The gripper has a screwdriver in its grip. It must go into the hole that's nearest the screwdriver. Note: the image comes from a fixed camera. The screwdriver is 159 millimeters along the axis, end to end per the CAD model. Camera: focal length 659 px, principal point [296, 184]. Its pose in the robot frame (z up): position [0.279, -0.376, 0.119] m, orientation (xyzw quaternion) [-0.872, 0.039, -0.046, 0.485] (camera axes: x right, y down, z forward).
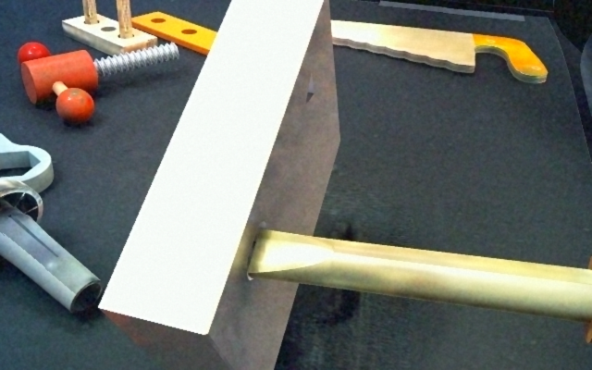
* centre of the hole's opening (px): [257, 250]
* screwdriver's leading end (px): [254, 253]
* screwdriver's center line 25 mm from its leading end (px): [354, 266]
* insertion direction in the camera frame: [-0.96, -0.19, 0.22]
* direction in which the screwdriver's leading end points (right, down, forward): [-0.95, -0.09, 0.29]
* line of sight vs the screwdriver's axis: 70°
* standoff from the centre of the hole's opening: 1.1 mm
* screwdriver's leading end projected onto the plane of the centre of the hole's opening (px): [250, 252]
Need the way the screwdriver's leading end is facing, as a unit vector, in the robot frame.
[-0.91, 0.40, -0.11]
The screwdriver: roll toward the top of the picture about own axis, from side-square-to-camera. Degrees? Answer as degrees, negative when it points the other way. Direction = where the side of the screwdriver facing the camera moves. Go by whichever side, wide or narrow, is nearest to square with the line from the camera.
24
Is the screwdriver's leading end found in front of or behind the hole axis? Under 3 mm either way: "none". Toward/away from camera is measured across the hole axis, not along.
in front
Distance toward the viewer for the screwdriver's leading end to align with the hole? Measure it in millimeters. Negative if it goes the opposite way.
-6.1
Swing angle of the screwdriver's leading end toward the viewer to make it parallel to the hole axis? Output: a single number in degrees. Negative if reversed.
5
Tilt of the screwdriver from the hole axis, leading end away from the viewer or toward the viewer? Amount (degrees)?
away, 5°
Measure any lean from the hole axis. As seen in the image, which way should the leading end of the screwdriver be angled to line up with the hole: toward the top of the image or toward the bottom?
top
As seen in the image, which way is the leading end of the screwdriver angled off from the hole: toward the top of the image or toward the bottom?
bottom
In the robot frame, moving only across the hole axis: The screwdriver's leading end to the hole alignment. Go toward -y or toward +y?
+y
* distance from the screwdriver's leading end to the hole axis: 6.1 mm
